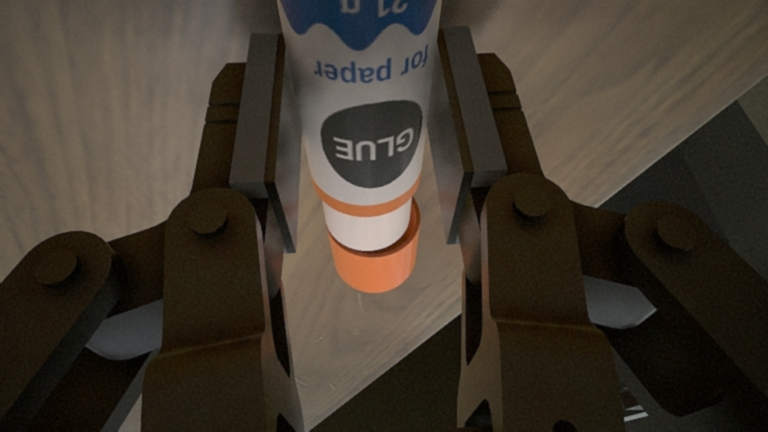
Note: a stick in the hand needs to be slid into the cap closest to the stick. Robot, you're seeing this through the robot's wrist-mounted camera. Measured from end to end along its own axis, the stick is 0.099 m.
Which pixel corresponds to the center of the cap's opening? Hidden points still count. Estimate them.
(373, 215)
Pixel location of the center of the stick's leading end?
(367, 213)
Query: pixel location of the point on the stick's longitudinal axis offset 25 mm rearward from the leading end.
(365, 159)
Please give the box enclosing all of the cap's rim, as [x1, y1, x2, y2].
[331, 182, 415, 252]
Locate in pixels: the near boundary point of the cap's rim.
(375, 253)
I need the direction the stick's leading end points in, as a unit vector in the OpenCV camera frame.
[-0.01, 0.54, 0.84]
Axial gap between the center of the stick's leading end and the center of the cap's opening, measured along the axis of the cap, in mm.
1.6 mm
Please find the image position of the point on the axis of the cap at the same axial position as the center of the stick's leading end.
(372, 213)
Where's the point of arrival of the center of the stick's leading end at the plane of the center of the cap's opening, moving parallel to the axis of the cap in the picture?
(367, 216)
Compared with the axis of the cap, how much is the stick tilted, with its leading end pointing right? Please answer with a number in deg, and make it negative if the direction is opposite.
-1
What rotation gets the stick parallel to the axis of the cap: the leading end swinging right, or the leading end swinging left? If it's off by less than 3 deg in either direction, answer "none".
none
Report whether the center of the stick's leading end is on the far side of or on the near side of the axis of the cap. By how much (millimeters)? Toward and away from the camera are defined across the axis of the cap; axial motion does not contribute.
0.2 mm to the near side
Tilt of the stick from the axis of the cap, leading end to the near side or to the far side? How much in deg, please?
1 deg to the far side
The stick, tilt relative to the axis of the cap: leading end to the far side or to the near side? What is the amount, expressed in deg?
1 deg to the far side
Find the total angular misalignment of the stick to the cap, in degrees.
1
